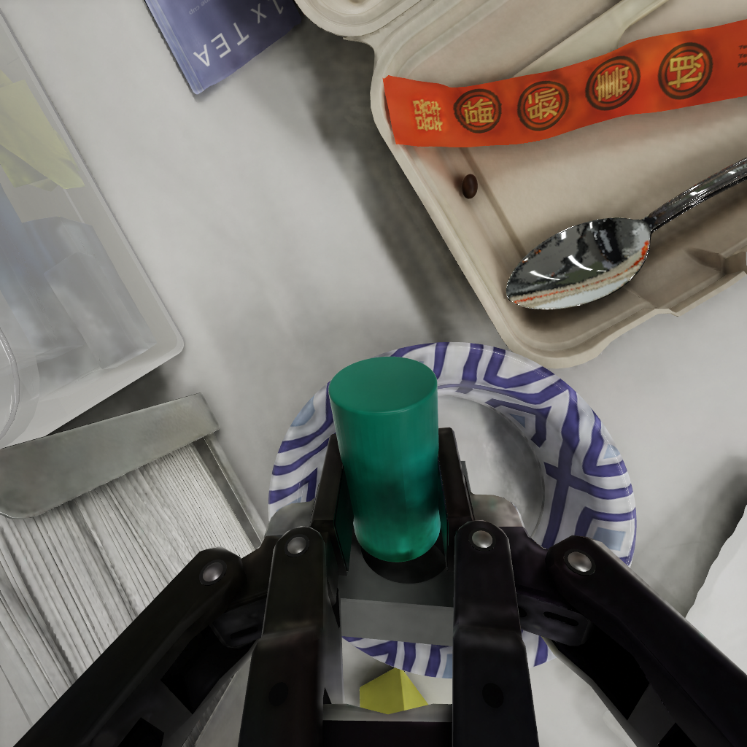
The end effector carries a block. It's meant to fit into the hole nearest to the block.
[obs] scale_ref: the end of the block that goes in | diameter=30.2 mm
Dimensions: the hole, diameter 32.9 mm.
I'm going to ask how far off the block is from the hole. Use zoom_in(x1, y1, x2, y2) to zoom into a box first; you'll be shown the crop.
zoom_in(250, 300, 630, 680)
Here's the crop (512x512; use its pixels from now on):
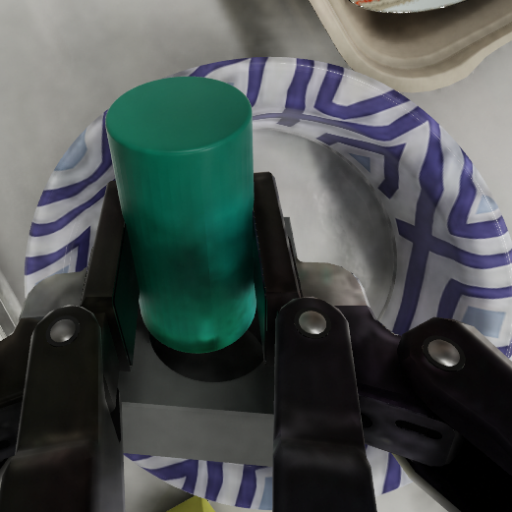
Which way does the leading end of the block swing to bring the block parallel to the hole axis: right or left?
left
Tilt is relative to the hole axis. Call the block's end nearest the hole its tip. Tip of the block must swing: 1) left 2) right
1
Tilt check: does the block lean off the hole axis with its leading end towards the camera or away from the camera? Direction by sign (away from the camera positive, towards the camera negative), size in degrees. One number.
+6
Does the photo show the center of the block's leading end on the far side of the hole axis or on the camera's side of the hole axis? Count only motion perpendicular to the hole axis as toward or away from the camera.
camera's side
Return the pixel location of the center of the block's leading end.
(197, 301)
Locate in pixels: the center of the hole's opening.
(209, 327)
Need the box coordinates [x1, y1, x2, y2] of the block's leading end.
[140, 257, 256, 354]
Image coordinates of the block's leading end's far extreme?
(198, 257)
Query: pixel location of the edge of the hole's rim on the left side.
(148, 324)
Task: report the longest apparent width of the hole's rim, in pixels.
124
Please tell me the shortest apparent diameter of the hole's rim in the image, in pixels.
98
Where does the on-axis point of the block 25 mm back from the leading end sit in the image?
(191, 231)
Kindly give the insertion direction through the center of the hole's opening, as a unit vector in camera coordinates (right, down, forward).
[0.02, 0.91, 0.41]
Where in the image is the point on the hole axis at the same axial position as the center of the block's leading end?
(210, 300)
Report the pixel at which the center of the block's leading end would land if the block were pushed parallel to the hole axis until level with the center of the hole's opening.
(197, 328)
